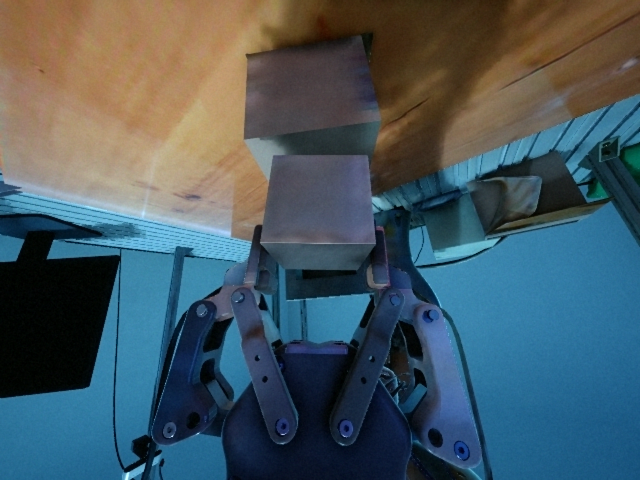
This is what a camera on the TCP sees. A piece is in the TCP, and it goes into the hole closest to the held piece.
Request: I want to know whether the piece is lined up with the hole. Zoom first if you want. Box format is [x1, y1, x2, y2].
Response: [250, 180, 400, 330]
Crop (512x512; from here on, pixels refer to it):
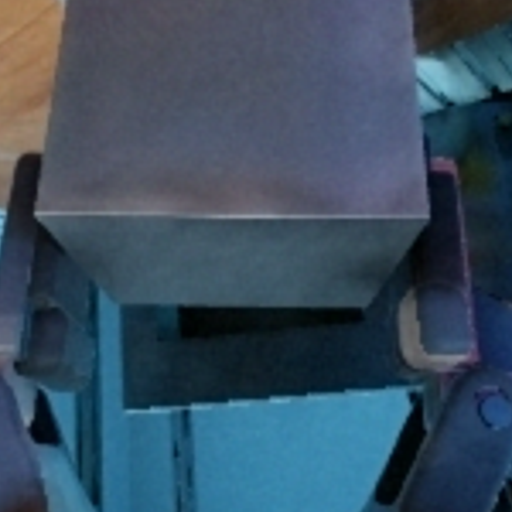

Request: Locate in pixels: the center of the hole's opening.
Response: [250, 231]

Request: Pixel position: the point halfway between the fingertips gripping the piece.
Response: [237, 149]

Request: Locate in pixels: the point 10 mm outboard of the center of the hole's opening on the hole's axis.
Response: [246, 222]

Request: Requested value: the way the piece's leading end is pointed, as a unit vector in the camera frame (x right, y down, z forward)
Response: [0.02, 0.37, 0.93]

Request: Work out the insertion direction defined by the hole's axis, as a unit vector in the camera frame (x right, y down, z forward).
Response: [0.12, 0.29, 0.95]

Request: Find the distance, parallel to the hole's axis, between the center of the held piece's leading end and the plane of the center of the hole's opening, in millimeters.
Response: Unclear at this size: about 28 to 48 mm. A closer look would settle it.

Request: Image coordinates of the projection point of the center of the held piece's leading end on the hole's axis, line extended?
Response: [234, 190]

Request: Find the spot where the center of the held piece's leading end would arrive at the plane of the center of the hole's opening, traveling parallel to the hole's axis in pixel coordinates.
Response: [256, 230]

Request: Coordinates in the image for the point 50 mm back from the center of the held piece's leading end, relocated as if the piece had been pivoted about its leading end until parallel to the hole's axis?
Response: [210, 100]

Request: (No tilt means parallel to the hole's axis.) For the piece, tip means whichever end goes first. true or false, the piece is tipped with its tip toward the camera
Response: true

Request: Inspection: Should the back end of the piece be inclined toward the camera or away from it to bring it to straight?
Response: The back end should be inclined 3° toward the camera.

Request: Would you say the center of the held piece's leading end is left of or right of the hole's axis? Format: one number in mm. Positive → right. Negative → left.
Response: 1.9

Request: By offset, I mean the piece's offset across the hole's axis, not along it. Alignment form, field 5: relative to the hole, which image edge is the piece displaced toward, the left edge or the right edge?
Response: Right edge

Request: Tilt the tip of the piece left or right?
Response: Right

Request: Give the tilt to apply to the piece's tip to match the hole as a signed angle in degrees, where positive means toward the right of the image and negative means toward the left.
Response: +6°

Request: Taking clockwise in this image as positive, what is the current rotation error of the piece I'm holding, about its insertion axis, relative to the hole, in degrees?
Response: +6°

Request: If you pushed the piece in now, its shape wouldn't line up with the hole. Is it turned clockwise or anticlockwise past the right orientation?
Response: It's turned clockwise past it.
